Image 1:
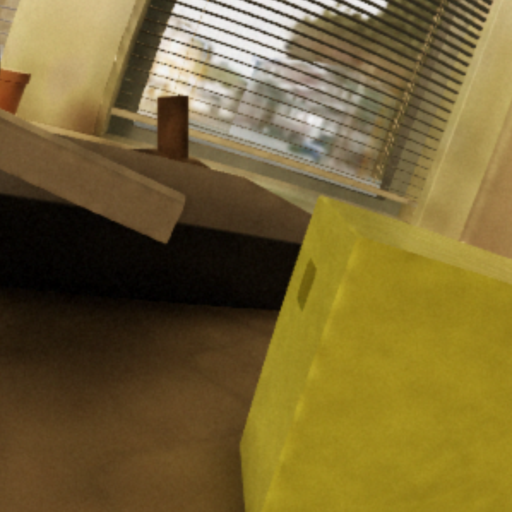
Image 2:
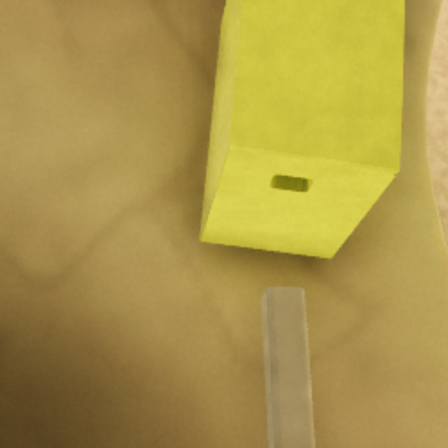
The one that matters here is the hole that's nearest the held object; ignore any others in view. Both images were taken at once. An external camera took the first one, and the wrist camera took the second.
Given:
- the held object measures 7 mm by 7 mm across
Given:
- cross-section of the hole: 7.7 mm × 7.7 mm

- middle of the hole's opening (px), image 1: (306, 284)
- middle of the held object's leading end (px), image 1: (175, 219)
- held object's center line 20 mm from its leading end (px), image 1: (61, 166)
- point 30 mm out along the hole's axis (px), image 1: (127, 235)
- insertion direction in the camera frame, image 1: [0.90, 0.25, 0.36]
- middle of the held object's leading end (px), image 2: (282, 294)
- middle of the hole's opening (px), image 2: (290, 183)
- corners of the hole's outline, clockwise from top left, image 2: (274, 173), (314, 179), (307, 193), (267, 187)
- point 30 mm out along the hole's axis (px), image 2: (278, 337)
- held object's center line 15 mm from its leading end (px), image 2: (287, 373)
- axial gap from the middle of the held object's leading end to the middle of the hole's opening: 23.1 mm
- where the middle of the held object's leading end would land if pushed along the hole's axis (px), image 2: (291, 175)
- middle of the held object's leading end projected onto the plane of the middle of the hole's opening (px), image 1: (314, 258)
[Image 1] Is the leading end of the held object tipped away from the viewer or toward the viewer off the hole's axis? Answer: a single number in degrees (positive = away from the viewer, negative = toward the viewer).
9
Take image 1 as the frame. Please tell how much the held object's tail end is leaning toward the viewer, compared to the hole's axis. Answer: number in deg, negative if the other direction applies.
9
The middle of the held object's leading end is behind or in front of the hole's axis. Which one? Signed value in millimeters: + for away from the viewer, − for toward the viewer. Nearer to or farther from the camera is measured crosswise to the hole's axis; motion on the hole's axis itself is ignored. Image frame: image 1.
-0.6
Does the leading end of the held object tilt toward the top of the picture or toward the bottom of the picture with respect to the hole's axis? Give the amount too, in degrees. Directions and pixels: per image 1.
8° down
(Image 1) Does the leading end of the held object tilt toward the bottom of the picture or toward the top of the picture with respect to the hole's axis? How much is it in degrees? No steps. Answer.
8° down
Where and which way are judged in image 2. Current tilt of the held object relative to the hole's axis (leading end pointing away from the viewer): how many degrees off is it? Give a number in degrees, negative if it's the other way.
9
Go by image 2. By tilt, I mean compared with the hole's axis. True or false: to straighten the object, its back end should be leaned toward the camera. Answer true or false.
false
